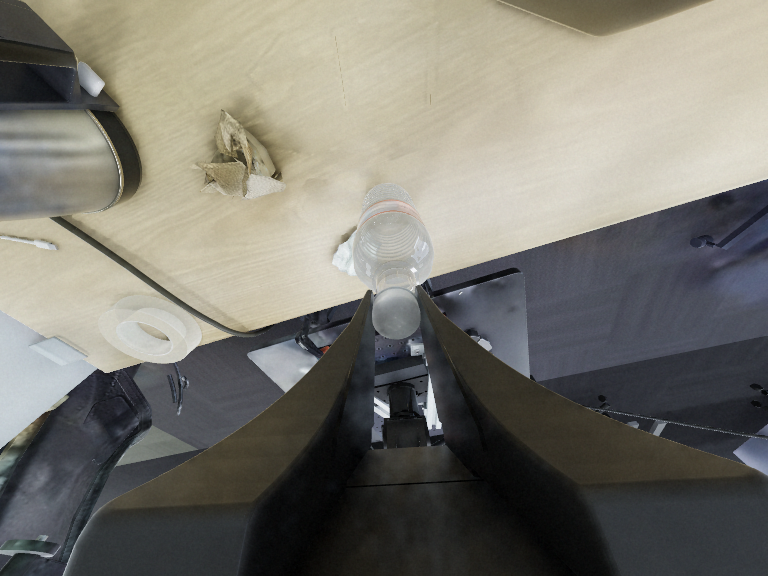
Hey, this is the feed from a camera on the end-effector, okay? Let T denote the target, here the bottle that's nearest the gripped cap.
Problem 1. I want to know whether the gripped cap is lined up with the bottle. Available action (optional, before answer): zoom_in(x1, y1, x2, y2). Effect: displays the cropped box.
zoom_in(350, 250, 450, 350)
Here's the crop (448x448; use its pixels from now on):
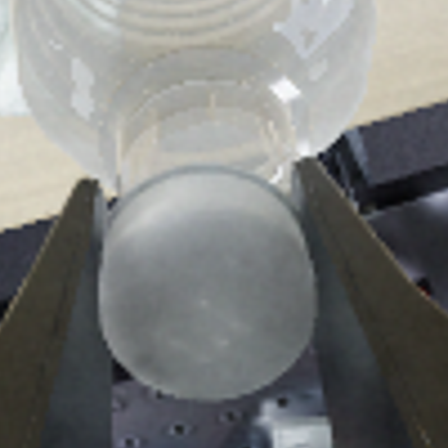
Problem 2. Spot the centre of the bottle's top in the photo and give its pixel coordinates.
(210, 188)
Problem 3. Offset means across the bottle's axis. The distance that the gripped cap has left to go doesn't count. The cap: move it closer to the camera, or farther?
Closer
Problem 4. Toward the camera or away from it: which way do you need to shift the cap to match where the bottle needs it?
Toward
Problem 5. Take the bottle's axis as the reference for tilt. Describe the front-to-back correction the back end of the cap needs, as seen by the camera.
Leaning away from the camera
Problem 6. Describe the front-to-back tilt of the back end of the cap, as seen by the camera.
Leaning toward the camera
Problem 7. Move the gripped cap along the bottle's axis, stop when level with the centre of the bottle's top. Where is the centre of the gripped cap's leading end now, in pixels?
(200, 224)
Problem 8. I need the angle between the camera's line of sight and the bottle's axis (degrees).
35 deg
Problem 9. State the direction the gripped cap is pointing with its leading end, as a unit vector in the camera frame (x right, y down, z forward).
[0.01, -0.34, 0.94]
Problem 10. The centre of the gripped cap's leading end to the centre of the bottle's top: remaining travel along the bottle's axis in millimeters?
8.9 mm
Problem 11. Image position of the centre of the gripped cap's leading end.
(204, 265)
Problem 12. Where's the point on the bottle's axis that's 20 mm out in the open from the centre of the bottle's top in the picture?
(222, 286)
